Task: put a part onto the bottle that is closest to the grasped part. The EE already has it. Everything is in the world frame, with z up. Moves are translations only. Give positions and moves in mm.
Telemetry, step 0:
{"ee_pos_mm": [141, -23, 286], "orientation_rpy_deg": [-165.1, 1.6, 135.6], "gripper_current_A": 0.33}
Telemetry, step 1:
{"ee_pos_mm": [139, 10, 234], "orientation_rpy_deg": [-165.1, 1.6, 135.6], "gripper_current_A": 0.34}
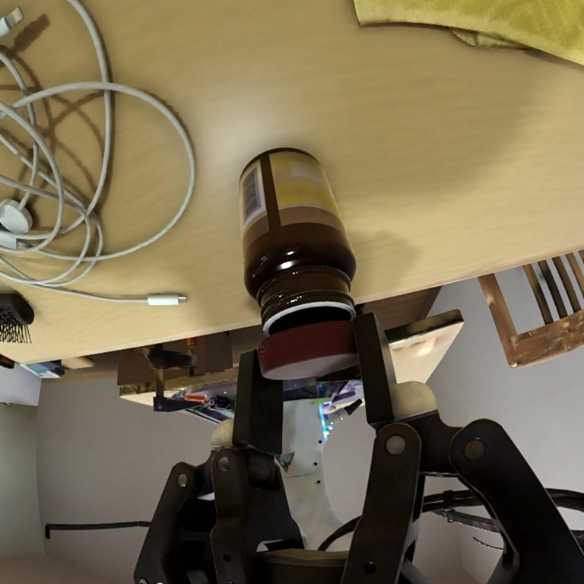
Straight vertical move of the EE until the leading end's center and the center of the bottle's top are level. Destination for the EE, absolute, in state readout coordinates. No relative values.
[139, 10, 229]
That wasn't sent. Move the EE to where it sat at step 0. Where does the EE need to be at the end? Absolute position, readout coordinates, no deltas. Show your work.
Now at [139, 10, 234]
Move by [2, -33, 52]
x: 139 + 2 = 141
y: 10 - 33 = -23
z: 234 + 52 = 286
=> [141, -23, 286]
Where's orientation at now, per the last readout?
[-165.1, 1.6, 135.6]
